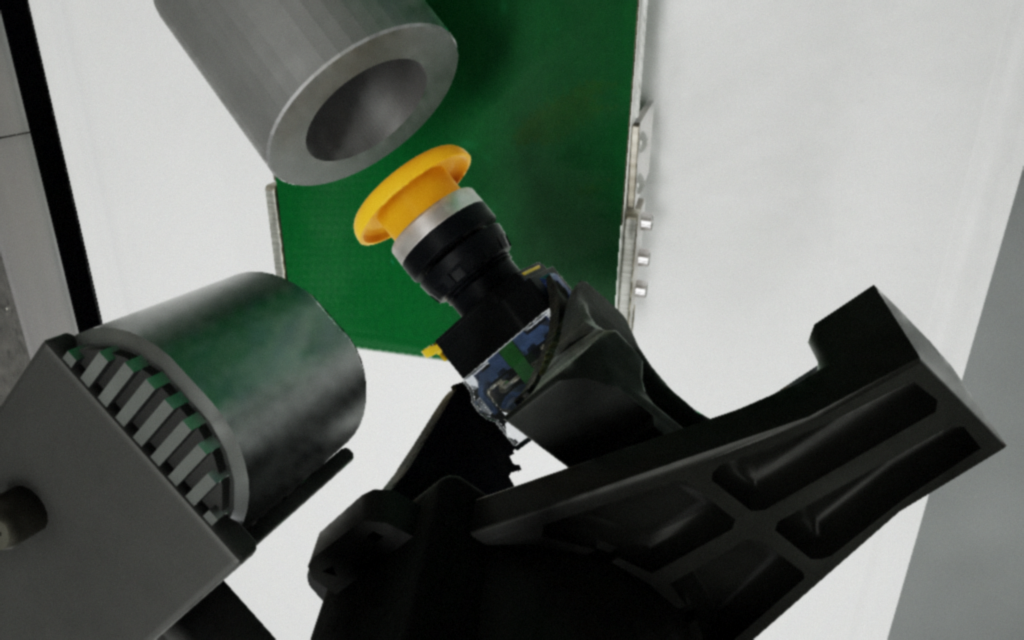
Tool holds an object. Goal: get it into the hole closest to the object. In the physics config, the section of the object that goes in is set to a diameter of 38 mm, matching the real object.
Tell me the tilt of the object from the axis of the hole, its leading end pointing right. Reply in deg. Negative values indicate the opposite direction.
-2
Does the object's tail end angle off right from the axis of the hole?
yes
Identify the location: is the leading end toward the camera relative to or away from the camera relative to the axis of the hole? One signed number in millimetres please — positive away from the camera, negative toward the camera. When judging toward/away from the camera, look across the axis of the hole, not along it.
3
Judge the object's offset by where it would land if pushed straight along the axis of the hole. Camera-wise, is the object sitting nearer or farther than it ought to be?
farther
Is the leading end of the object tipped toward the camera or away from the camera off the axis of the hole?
toward
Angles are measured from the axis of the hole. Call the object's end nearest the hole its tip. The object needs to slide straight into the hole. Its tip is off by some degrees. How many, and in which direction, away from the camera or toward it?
4 degrees, toward the camera.
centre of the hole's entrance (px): (368, 112)
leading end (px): (403, 184)
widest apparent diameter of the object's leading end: 130 px
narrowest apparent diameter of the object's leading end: 39 px
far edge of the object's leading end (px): (414, 198)
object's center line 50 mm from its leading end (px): (518, 328)
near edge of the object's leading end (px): (390, 168)
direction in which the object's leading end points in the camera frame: [-0.62, -0.78, 0.07]
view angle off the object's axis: 73°
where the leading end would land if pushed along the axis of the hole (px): (359, 125)
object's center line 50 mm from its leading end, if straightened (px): (513, 330)
